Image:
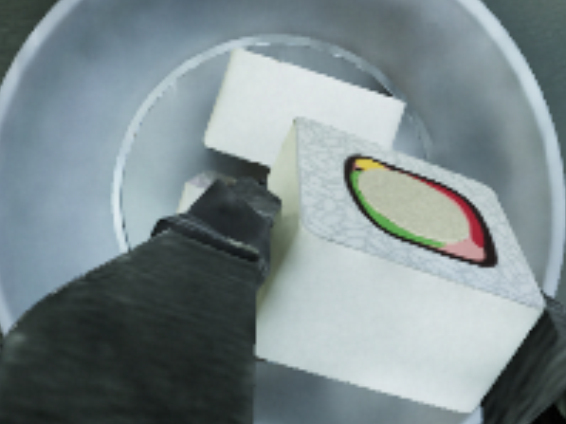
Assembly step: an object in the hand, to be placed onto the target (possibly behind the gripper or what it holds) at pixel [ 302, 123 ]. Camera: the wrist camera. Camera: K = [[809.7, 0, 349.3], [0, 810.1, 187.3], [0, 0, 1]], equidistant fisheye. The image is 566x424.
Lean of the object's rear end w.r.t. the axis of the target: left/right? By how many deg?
2° right
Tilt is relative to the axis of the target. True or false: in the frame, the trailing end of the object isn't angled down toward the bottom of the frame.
False
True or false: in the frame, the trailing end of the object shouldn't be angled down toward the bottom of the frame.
True
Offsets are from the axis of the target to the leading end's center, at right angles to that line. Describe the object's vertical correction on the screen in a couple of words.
Move it up
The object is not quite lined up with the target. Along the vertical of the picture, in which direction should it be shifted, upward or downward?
Upward
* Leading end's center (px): (342, 201)
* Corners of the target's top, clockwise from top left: (234, 46), (402, 99), (370, 199), (203, 147)
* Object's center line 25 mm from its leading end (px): (353, 274)
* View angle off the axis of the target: 1°
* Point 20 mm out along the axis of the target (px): (301, 124)
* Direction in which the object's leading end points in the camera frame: [-0.09, -0.48, 0.87]
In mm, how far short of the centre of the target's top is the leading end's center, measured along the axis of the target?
Unclear when looking along the axis: about 0 to 16 mm. A look from the side would help.
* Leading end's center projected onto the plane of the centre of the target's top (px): (341, 197)
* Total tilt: 23°
